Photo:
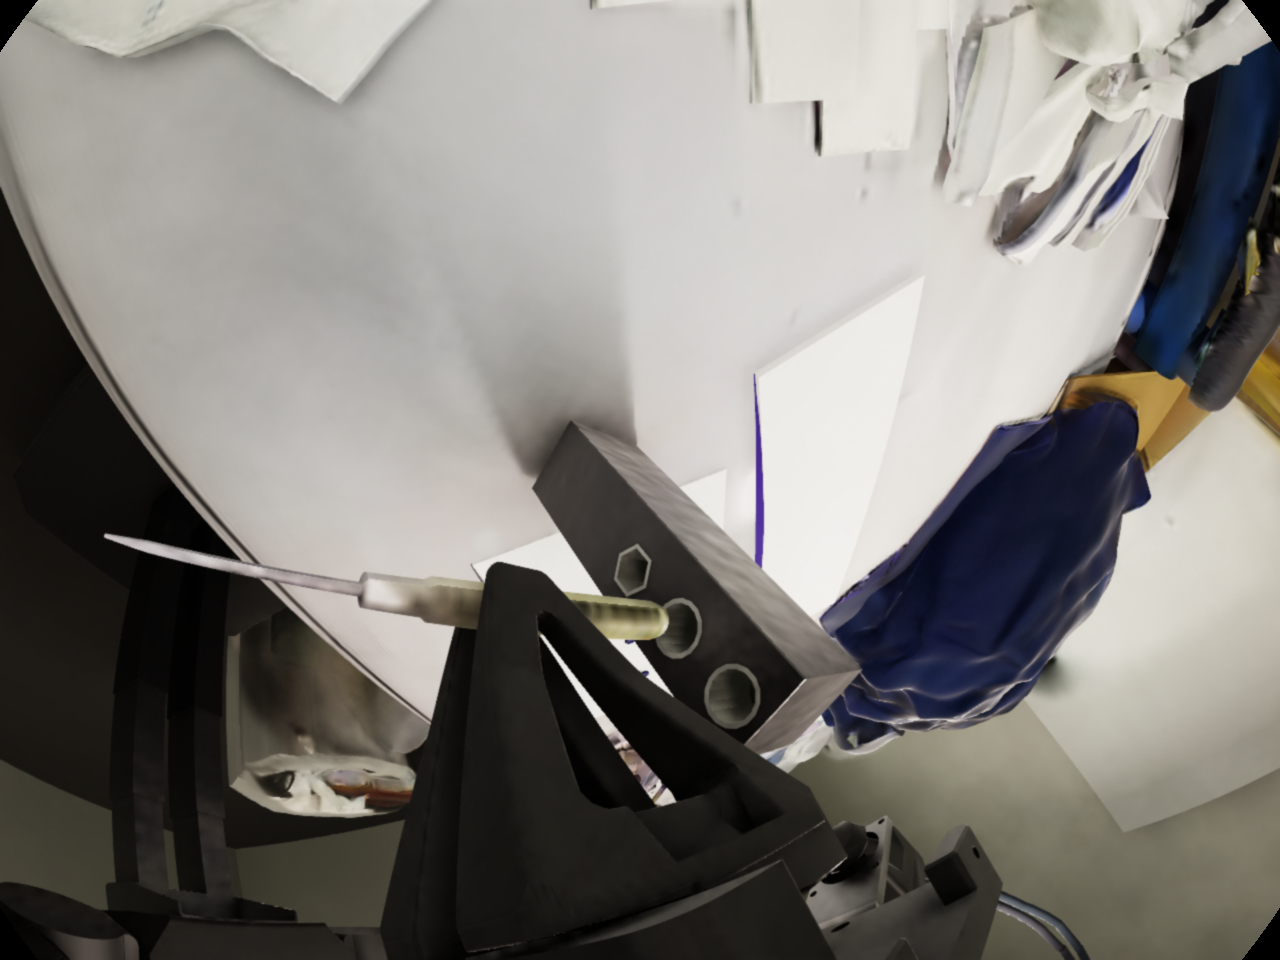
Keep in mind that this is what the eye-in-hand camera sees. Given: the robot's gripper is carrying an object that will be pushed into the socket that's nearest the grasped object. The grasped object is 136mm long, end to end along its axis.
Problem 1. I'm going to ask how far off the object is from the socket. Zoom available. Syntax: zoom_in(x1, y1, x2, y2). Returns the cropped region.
zoom_in(550, 510, 720, 680)
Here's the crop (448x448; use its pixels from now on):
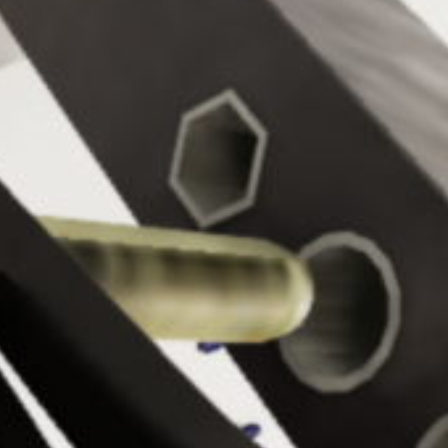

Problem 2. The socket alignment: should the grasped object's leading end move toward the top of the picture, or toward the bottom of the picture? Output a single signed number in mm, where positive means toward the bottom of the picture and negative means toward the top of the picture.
1.8

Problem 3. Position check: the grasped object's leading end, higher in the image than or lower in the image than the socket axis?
Higher

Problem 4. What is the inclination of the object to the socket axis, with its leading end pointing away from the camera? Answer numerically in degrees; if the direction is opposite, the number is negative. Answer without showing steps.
2.9

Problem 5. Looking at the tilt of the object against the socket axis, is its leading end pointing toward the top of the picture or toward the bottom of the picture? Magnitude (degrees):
0.5° up

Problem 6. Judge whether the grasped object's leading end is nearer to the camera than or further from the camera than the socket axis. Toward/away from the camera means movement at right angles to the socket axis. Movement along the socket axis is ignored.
Further

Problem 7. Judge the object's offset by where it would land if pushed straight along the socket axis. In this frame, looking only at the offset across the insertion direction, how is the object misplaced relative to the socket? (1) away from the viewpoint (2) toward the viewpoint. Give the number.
1

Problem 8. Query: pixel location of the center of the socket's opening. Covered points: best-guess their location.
[335, 311]

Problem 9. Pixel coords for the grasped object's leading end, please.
[288, 293]

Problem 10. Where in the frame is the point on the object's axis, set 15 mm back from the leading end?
[194, 287]

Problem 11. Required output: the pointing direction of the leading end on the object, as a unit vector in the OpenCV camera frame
[0.66, 0.24, 0.71]

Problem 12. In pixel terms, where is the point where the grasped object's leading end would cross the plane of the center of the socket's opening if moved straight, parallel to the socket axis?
[322, 295]

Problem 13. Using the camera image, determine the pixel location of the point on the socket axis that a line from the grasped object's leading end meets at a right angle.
[301, 310]

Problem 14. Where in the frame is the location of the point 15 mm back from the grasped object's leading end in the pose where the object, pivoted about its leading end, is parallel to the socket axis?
[189, 286]
